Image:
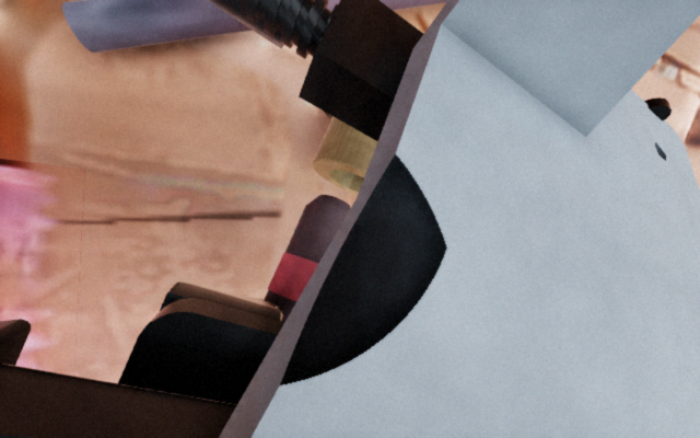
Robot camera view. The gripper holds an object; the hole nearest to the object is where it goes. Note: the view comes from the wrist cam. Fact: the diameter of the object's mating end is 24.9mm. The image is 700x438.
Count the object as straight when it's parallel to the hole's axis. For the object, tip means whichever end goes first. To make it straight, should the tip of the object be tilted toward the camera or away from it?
The tip should be tilted 5° toward the camera.
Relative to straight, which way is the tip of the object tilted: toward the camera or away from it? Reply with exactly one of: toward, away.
away
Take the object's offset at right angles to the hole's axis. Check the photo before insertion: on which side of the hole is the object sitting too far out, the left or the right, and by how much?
The left, 6 mm
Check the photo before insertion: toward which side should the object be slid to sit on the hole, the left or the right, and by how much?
The right, 6 mm
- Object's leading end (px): (334, 201)
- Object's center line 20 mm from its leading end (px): (320, 241)
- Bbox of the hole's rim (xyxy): [328, 169, 381, 195]
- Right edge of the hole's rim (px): (381, 194)
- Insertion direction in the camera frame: [0.37, -0.92, 0.14]
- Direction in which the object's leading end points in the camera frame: [0.32, -0.92, 0.23]
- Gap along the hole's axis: 13 mm
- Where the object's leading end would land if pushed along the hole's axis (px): (344, 178)
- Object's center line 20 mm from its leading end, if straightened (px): (318, 241)
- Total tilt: 6 degrees
